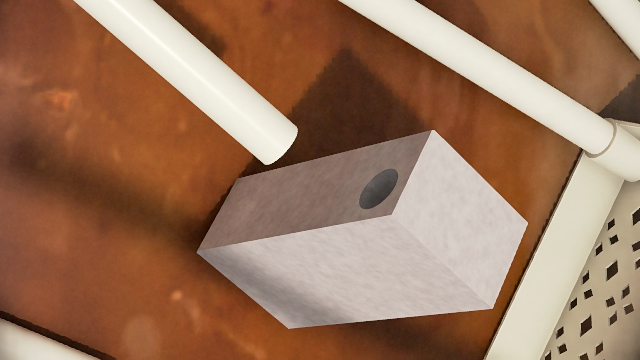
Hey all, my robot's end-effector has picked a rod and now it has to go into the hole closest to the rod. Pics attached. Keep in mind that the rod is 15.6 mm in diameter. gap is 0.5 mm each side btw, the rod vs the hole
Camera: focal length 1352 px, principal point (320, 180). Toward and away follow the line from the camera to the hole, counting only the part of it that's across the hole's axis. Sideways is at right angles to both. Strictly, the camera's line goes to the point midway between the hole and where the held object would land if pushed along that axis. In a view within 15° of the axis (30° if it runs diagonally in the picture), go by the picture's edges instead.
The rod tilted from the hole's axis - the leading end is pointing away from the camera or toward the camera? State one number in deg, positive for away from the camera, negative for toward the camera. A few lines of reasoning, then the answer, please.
Leading end at (280, 145)
50 mm back along its center line: (163, 43)
If it were straight, that would be at (168, 43)
The difference has a component of 4.1 px away from the camera
At about 0.97 px/mm, that's 4.1 / 0.97 = 4.2 mm
Its tail end leans asin(4.2 / 50) = 5° that way, so its leading end points toward the camera
So: -5
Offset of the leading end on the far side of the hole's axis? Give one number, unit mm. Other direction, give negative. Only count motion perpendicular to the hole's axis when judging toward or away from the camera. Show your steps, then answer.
Leading end at (280, 145), hole at (378, 188)
Gap along the axis ≈ 34.7 mm
Pushed straight in, it lands at (352, 211)
Its miss has a component of 3.8 px away from the camera
Scale that way ≈ 1.41 px/mm
Offset = 3.8 / 1.41 = 2.7 mm
So: 2.7
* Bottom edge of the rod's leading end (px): (264, 164)
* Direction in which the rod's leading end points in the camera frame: [0.71, 0.61, 0.35]
